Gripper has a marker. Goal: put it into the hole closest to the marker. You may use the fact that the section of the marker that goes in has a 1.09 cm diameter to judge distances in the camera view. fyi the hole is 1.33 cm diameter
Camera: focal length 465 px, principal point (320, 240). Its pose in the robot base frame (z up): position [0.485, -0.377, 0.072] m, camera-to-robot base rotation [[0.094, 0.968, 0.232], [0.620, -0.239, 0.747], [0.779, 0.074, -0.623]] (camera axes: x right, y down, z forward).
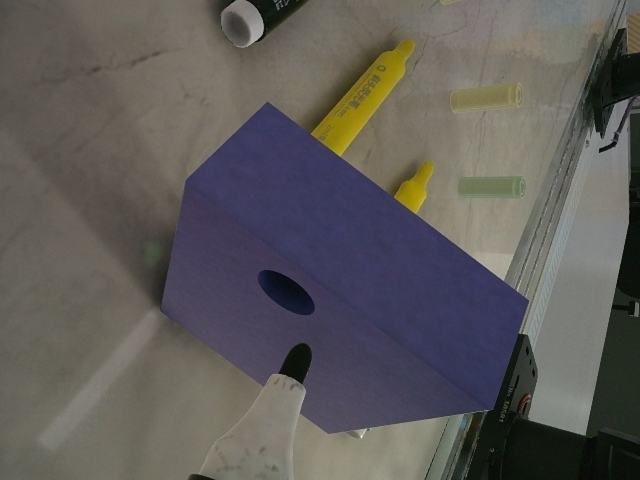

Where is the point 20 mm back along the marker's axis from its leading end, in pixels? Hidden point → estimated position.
(256, 456)

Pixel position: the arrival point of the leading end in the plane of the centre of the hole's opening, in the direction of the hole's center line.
(327, 309)

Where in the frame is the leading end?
(305, 344)

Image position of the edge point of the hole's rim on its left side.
(257, 274)

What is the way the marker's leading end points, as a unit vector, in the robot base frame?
[-0.52, 0.84, -0.14]

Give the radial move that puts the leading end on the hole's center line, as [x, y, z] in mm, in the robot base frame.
[-2.2, -1.2, -9.3]

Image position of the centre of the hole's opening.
(285, 293)

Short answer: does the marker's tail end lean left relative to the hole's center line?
No

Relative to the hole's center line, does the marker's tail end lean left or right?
Right

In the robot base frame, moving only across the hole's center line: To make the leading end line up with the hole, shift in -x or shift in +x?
-x

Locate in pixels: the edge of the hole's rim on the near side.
(292, 280)

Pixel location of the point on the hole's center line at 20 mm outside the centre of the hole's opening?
(224, 379)

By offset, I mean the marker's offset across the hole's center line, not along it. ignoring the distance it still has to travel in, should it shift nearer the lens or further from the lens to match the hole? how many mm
further from the lens, 5 mm

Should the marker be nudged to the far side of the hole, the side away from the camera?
Yes

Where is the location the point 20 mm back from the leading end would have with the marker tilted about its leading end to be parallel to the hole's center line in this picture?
(240, 448)

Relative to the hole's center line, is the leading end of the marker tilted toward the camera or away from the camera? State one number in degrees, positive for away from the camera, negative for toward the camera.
4
